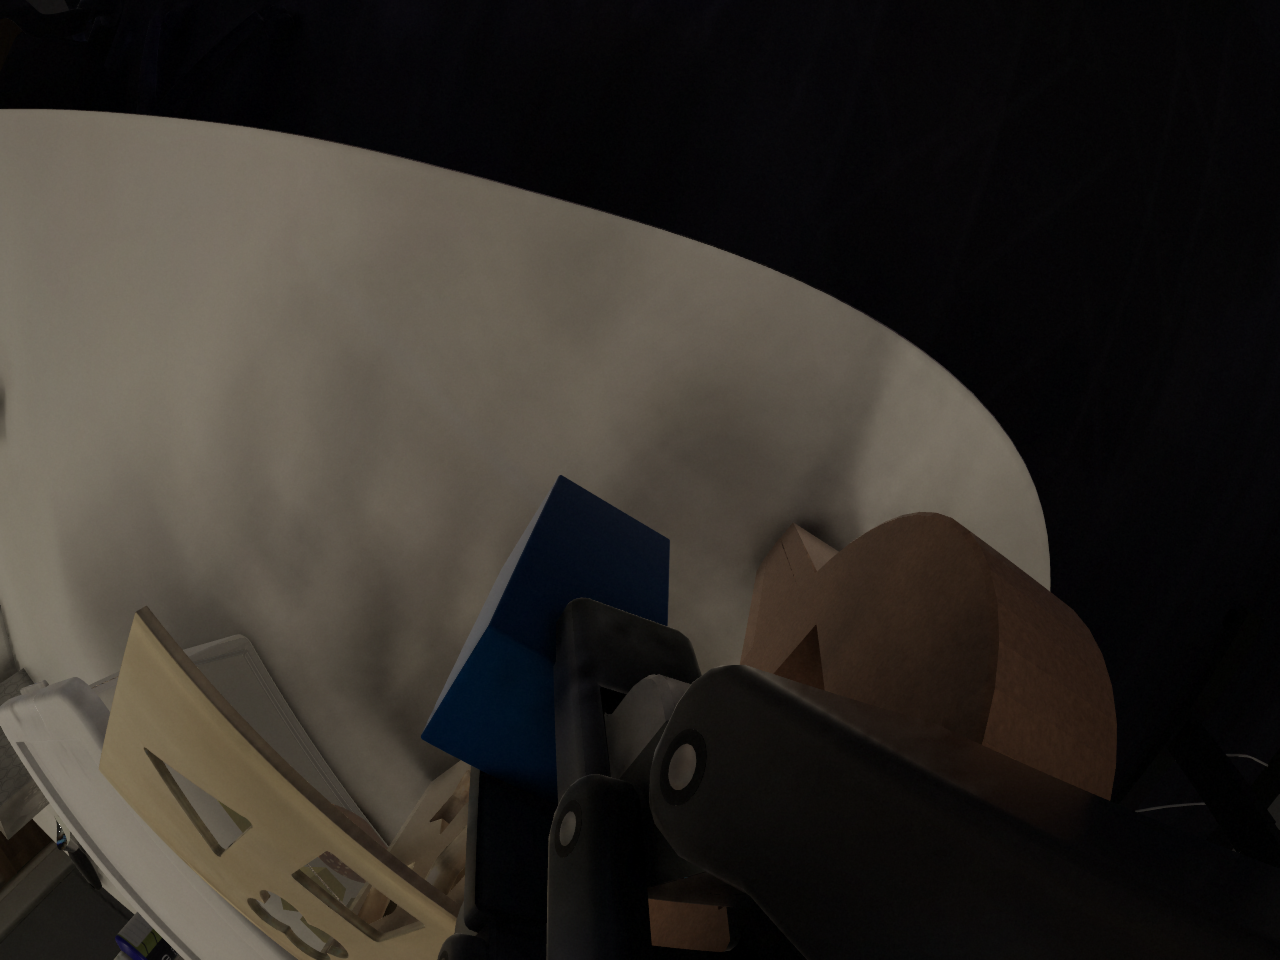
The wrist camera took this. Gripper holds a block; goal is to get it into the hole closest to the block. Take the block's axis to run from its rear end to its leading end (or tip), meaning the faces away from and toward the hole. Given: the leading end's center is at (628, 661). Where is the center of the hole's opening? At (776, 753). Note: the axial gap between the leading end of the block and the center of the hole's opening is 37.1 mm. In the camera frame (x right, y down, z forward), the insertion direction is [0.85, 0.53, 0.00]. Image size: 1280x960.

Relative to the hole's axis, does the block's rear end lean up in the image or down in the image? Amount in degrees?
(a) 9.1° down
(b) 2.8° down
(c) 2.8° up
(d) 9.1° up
b
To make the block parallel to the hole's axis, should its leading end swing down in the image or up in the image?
Down
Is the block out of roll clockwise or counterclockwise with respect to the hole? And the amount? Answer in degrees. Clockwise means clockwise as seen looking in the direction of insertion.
0.6° counterclockwise
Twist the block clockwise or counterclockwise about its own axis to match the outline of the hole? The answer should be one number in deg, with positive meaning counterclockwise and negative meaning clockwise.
-0.6
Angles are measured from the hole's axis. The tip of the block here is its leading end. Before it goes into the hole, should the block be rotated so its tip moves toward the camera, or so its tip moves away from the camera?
It should be rotated so its tip moves toward the camera.
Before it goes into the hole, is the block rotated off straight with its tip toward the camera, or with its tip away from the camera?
It's rotated with its tip away from the camera.
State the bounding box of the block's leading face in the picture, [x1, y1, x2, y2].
[572, 539, 671, 814]
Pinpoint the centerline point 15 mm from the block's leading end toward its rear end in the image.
(561, 625)
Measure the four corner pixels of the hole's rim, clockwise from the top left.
(816, 623), (837, 820), (717, 910), (738, 712)
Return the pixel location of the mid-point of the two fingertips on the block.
(574, 696)
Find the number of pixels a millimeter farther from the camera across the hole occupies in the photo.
1.9
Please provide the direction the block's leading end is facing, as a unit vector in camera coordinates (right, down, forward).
[0.84, 0.51, 0.15]
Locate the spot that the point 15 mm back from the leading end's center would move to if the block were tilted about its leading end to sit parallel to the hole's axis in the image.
(562, 621)
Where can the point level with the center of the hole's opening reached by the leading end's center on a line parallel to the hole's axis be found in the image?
(781, 746)
